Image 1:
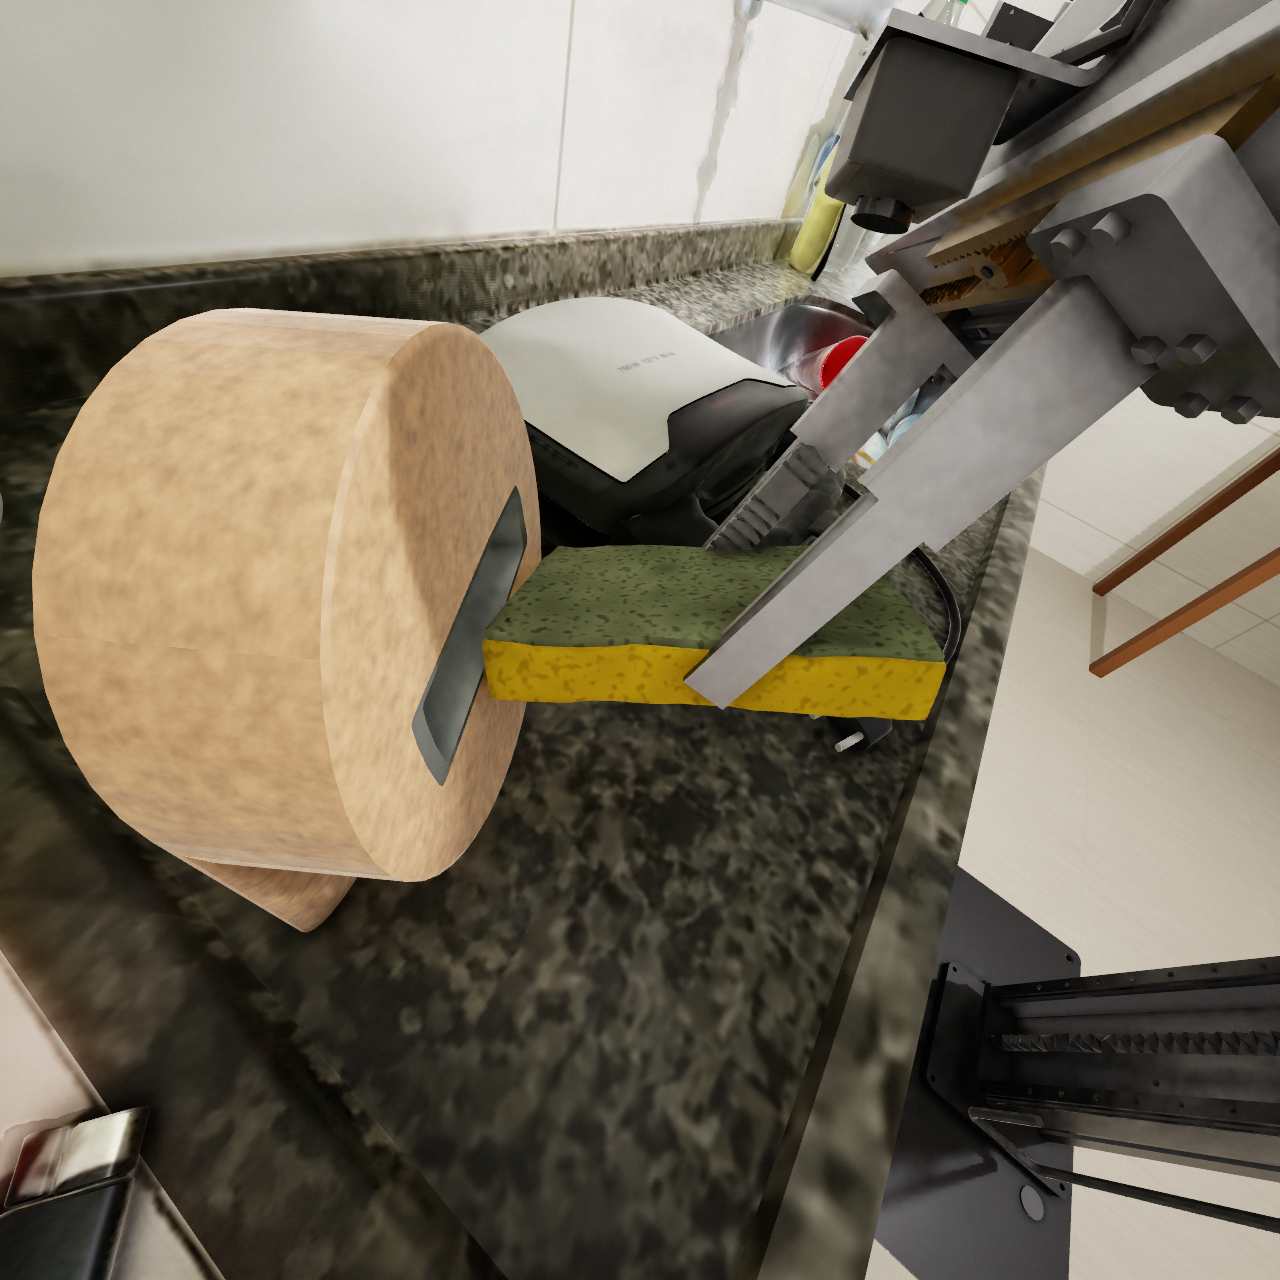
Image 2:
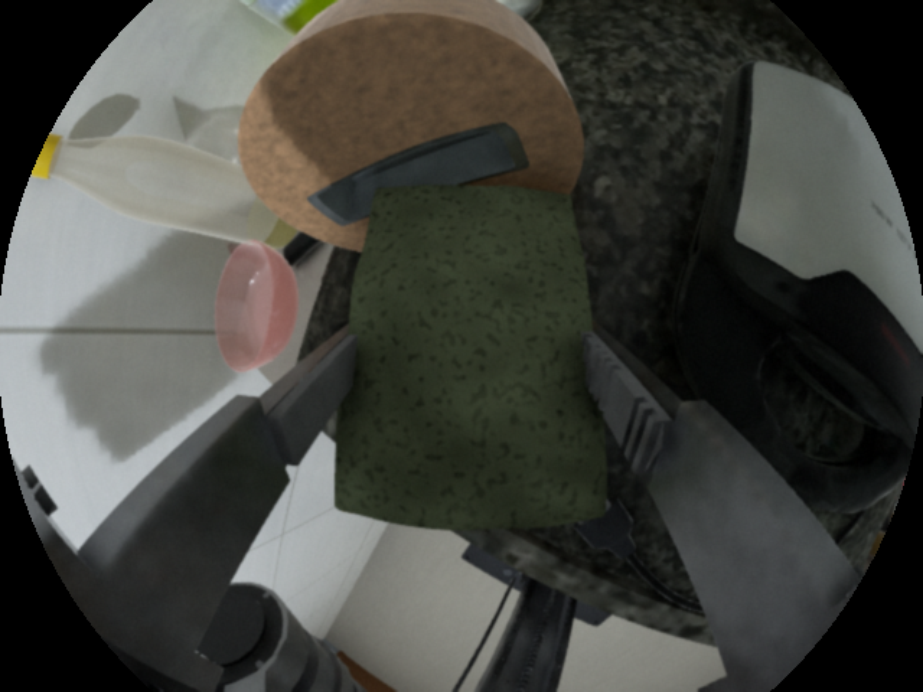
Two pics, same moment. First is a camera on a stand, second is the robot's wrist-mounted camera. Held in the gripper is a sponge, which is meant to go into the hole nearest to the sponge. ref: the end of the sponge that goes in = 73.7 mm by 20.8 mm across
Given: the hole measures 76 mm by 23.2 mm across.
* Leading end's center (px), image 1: (525, 607)
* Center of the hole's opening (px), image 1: (484, 611)
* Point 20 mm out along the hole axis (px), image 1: (561, 618)
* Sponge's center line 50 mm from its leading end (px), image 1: (687, 613)
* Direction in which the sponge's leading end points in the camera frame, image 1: [-1.00, -0.04, 0.08]
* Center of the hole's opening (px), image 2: (406, 179)
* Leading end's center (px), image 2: (472, 199)
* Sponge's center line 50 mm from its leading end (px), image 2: (471, 322)
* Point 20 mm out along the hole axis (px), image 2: (401, 222)
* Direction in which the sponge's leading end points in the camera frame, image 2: [0.02, -0.96, 0.28]
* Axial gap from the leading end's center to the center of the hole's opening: 4 mm
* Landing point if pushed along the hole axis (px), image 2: (472, 191)
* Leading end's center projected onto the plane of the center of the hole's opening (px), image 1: (512, 606)
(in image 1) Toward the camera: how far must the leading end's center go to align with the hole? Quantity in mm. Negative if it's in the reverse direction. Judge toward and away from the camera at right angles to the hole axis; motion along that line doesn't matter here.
25
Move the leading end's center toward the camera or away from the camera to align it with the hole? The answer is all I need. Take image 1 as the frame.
Toward
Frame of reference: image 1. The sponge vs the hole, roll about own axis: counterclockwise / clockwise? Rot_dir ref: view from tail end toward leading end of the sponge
Clockwise
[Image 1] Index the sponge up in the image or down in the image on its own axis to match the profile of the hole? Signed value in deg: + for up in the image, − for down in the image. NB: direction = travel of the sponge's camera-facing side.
-21
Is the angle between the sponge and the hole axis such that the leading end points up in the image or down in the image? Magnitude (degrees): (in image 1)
Down, 3°
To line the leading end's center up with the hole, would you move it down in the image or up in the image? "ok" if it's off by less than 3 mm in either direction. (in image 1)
ok
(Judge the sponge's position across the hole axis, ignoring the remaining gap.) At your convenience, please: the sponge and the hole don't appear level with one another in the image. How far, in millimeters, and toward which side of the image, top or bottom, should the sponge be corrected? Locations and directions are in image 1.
Toward the bottom, 2 mm
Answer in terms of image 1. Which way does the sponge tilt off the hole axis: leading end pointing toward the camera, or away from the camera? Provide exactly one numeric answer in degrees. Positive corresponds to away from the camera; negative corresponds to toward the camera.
3
